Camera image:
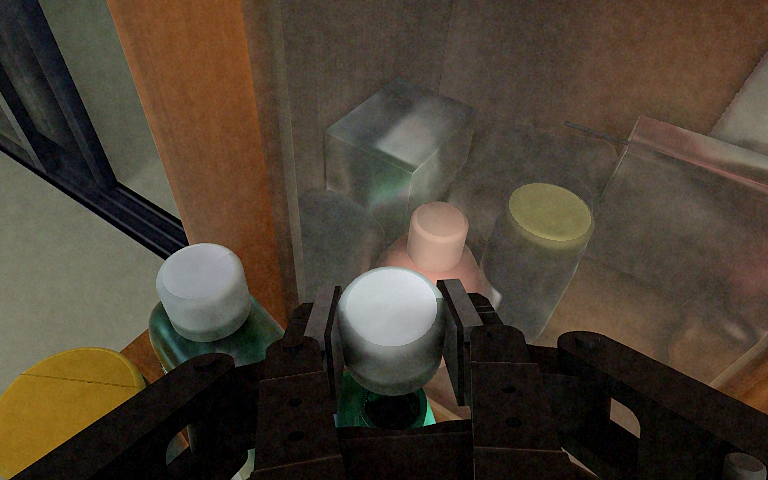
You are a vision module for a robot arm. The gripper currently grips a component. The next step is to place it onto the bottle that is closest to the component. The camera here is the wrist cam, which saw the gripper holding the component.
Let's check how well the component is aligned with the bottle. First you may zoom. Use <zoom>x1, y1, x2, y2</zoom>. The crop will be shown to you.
<zoom>280, 250, 510, 480</zoom>
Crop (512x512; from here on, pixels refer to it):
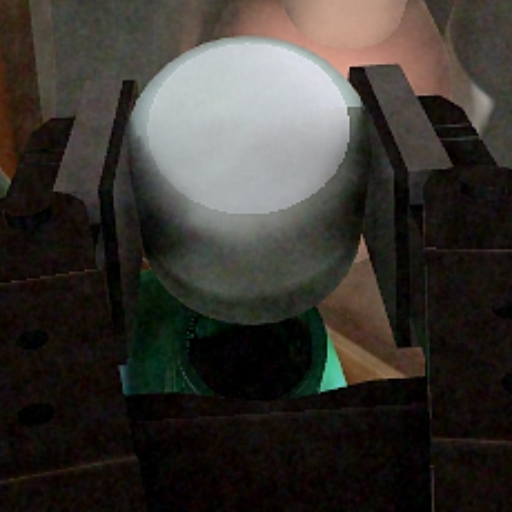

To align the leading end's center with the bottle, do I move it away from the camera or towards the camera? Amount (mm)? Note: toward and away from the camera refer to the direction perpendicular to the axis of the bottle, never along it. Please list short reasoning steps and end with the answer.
Leading end at (250, 218), bottle at (250, 340)
Gap along the axis ≈ 12.5 mm
Pushed straight on, it lands at (244, 261)
Its miss has a component of 76.6 px away from the camera
Scale that way ≈ 6.44 px/mm
Offset = 76.6 / 6.44 = 11.9 mm
=> 11.9 mm towards

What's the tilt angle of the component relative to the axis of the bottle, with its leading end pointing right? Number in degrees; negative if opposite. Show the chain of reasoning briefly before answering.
Leading end at (250, 218)
20 mm back along its center line: (248, 141)
If it were straight, that would be at (262, 137)
The difference has a component of 12.8 px left
At about 7.92 px/mm, that's 12.8 / 7.92 = 1.6 mm
Its tail end leans asin(1.6 / 20) = 5° that way, so its leading end points right
=> 5

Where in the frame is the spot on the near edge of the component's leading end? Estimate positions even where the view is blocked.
(234, 323)

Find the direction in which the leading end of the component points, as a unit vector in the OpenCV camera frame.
[0.03, 0.65, 0.76]

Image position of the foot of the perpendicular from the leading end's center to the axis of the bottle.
(257, 299)
